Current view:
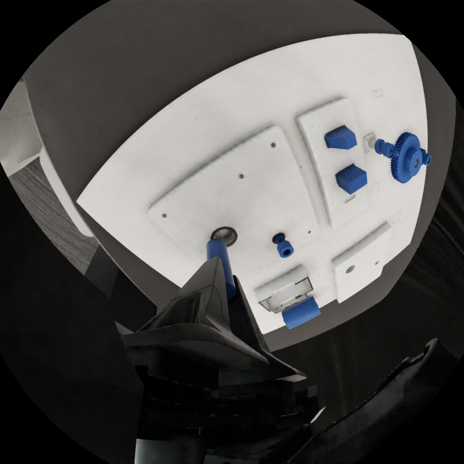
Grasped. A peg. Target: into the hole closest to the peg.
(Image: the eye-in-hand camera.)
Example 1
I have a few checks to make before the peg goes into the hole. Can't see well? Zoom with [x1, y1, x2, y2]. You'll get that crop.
[160, 190, 260, 290]
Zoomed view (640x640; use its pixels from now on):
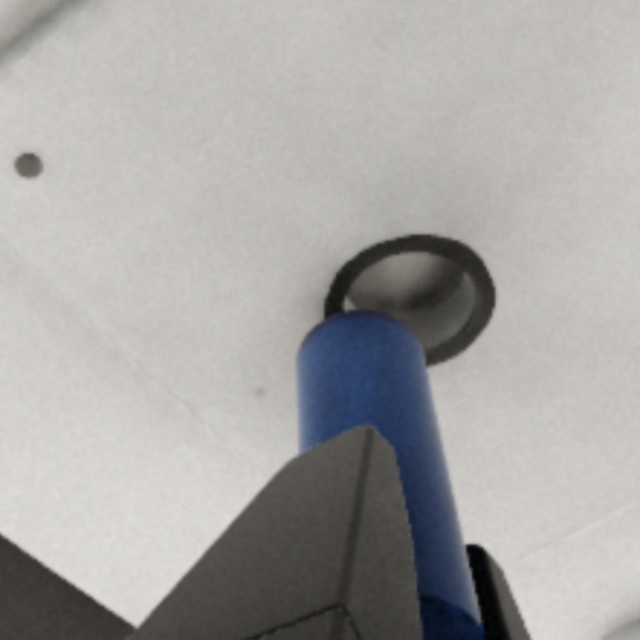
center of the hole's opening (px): [410, 307]
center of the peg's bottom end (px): [359, 363]
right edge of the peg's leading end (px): [423, 352]
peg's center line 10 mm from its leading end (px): [365, 408]
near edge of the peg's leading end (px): [349, 308]
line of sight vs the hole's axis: 40°
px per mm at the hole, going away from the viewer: 6.1
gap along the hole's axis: 6.1 mm
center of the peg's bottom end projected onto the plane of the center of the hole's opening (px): [355, 331]
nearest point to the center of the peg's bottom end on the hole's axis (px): [416, 337]

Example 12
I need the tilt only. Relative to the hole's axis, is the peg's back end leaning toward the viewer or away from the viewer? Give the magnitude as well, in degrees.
toward, 9°

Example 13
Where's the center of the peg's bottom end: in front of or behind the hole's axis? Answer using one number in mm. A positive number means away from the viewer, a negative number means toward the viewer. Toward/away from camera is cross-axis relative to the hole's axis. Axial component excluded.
+2.5

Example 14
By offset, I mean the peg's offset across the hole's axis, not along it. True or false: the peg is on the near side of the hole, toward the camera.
False

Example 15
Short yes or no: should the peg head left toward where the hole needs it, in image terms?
No
